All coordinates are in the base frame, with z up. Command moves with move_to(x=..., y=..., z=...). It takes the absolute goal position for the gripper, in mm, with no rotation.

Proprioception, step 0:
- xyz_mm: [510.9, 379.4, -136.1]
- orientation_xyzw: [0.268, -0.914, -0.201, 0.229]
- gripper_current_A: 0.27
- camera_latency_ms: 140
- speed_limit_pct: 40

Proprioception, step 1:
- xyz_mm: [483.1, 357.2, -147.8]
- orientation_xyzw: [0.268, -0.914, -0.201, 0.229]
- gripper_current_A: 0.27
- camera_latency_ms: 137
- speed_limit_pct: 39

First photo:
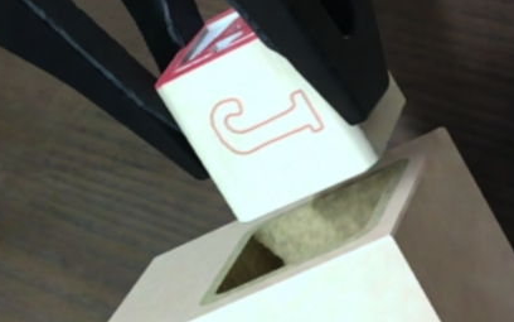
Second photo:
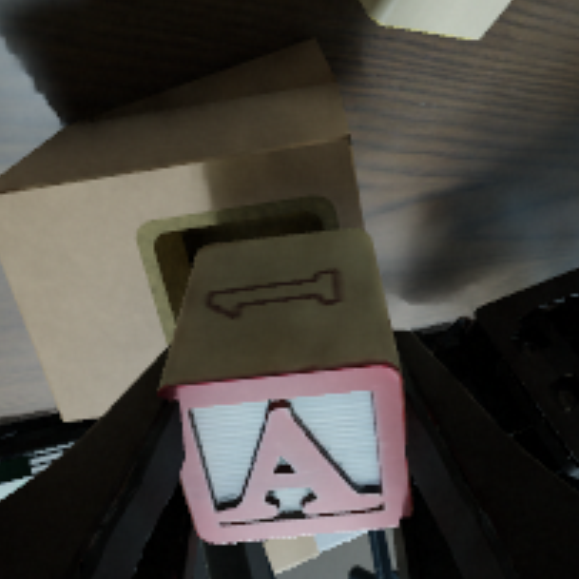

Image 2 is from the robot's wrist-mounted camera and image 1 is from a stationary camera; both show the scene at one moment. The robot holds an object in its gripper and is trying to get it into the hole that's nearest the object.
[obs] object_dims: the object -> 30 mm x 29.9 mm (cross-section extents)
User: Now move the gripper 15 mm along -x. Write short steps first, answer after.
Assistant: Now at [483.1, 357.2, -147.8]
Move by [-15.0, 0.0, 0.0]
x: 483.1 - 15.0 = 468.1
y: 357.2 + 0.0 = 357.2
z: -147.8 + 0.0 = -147.8
=> move_to(x=468.1, y=357.2, z=-147.8)
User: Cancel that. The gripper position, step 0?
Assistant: [510.9, 379.4, -136.1]
